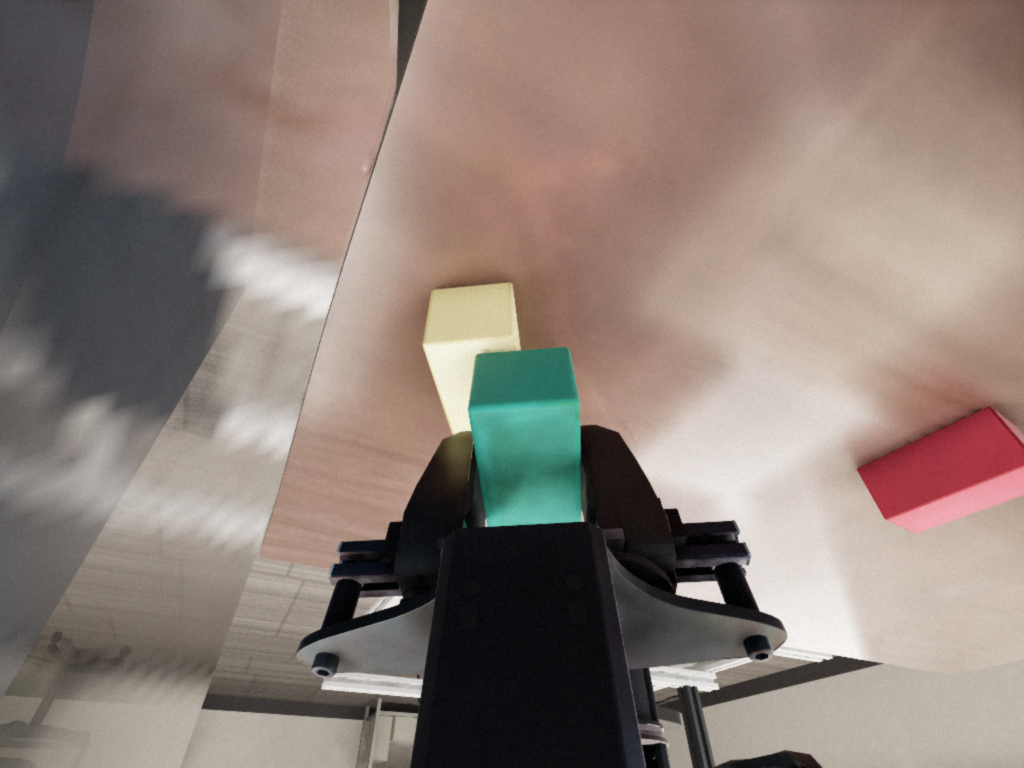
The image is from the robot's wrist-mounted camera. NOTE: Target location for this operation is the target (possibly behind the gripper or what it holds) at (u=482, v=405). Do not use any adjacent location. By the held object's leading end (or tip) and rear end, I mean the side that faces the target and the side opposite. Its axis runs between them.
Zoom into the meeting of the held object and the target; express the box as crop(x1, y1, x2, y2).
crop(340, 260, 690, 610)
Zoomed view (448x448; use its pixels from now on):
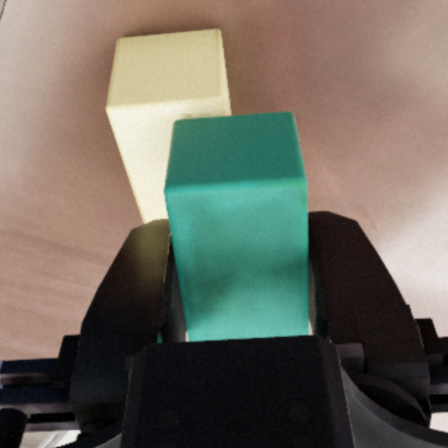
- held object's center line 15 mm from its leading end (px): (242,251)
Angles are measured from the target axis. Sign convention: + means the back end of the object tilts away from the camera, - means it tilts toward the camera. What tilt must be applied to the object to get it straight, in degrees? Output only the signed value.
+14
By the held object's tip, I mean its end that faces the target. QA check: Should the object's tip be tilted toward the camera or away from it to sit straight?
The tip should be tilted 14° toward the camera.
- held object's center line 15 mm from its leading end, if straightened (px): (243,261)
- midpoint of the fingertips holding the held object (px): (242,238)
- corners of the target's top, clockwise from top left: (103,107), (224,97), (244,246), (151,252)
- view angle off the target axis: 50 degrees
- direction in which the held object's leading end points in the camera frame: [0.00, -0.55, 0.83]
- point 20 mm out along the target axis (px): (180,246)
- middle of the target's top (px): (182,185)
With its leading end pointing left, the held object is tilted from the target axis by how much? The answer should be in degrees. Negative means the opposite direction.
-1
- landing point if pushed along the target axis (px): (240,187)
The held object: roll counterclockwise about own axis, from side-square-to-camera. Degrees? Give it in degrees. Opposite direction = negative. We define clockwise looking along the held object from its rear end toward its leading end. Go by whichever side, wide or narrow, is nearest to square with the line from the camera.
2
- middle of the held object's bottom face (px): (241,213)
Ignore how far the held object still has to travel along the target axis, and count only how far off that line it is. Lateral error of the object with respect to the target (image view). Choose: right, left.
Right
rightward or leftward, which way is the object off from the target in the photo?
rightward
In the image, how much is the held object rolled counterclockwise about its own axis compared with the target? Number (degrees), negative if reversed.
-1
